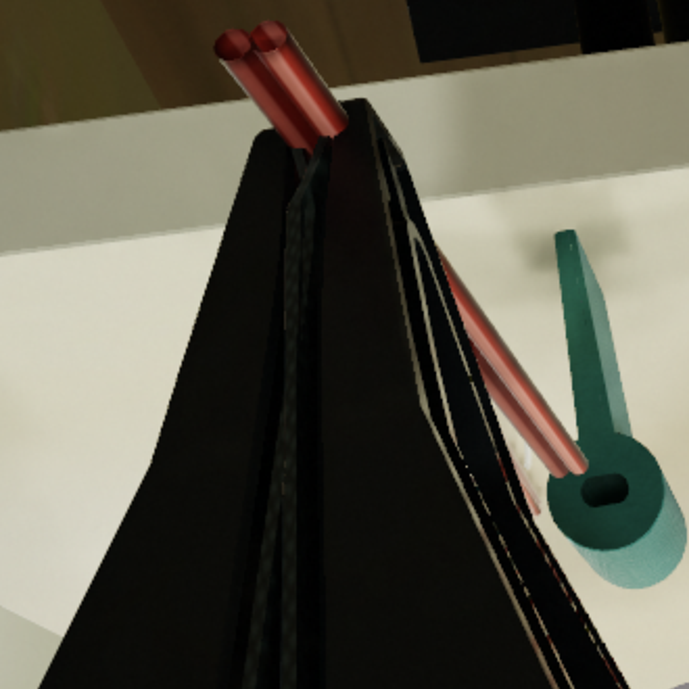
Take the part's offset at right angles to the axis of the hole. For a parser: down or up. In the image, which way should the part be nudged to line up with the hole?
up
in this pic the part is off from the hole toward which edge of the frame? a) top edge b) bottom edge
b
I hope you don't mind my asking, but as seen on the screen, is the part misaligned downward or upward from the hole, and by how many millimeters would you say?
Downward, 3 mm
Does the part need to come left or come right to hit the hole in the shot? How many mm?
Right, 1 mm
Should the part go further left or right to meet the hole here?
right
